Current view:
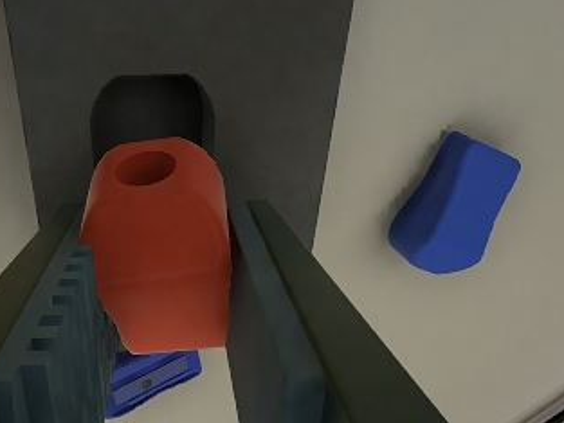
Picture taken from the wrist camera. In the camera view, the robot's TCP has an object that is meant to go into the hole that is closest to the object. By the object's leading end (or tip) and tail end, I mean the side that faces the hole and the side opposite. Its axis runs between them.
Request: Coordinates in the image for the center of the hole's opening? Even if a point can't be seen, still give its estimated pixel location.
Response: (154, 183)
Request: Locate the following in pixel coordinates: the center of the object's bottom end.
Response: (168, 238)
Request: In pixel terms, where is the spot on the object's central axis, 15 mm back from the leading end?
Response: (166, 306)
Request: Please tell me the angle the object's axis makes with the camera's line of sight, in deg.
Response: 40 degrees
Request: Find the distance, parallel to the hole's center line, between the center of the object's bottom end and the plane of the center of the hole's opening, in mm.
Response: 17.0 mm
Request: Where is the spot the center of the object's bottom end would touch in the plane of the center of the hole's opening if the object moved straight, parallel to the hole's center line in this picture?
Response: (155, 199)
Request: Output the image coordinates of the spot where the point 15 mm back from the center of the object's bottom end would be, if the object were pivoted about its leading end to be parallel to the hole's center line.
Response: (183, 285)
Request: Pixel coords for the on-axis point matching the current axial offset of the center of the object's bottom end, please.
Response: (167, 220)
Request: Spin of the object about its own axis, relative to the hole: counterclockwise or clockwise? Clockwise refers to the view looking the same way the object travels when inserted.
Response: Counterclockwise
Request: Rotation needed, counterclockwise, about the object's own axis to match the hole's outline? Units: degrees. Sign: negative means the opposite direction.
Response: -10
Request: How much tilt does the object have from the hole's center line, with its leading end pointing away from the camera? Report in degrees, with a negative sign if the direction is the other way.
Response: -11
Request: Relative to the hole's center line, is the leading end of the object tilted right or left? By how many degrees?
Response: Right, 13 degrees
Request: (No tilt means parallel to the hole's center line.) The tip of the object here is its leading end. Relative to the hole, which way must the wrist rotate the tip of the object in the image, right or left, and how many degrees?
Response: Left, 13 degrees
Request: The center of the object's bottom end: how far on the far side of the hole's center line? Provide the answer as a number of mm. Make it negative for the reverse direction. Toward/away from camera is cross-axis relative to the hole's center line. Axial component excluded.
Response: 2.9
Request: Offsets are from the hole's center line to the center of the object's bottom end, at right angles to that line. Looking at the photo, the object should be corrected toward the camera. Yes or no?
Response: Yes
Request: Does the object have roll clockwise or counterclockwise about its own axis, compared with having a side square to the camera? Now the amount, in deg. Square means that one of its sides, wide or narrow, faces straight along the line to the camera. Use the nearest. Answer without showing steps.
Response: Counterclockwise, 11 degrees
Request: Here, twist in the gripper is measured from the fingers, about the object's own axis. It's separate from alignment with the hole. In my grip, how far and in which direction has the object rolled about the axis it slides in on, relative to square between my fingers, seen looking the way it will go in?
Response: 8° counterclockwise
